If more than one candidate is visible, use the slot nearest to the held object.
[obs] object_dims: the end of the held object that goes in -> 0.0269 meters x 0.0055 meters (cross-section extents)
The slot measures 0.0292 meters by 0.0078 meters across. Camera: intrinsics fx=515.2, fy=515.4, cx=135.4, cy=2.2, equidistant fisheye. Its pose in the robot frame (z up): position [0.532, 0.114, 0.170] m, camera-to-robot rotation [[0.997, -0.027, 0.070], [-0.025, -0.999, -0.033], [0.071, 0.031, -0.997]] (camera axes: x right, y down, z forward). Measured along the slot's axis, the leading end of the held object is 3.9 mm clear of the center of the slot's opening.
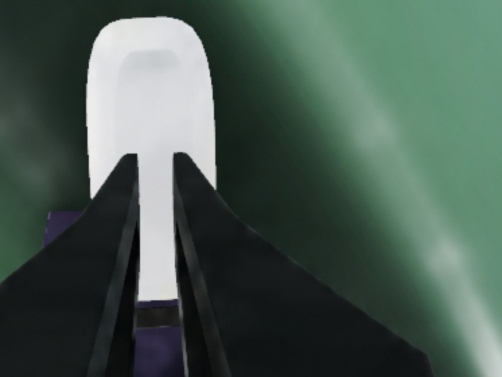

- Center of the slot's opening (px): [158, 317]

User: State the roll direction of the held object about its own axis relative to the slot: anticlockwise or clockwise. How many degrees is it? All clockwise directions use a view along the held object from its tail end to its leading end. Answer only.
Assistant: Clockwise, 5°

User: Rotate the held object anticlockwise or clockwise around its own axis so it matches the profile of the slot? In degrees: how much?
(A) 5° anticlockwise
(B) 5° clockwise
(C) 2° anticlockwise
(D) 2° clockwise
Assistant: A
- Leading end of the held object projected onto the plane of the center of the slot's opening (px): [156, 310]

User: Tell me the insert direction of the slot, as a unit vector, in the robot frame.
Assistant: [0.00, -1.00, 0.00]

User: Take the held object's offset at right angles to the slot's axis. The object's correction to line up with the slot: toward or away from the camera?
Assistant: Toward

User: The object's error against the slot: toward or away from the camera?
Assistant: Away

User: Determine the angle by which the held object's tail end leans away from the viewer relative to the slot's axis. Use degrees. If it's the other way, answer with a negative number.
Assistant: 4

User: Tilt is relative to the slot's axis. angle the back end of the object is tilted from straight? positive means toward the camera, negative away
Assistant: -4°

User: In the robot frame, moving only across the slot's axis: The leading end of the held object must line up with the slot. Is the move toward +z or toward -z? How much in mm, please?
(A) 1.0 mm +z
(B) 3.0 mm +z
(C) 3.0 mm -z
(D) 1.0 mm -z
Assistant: B
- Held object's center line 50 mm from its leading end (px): [150, 103]

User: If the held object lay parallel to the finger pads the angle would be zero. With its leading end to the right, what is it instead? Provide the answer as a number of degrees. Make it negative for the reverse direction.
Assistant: 0

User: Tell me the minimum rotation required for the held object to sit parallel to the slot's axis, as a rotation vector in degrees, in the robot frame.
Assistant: [5, 0, 0]

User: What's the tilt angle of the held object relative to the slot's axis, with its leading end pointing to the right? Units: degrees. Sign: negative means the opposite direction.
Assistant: 1
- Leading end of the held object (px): [156, 298]
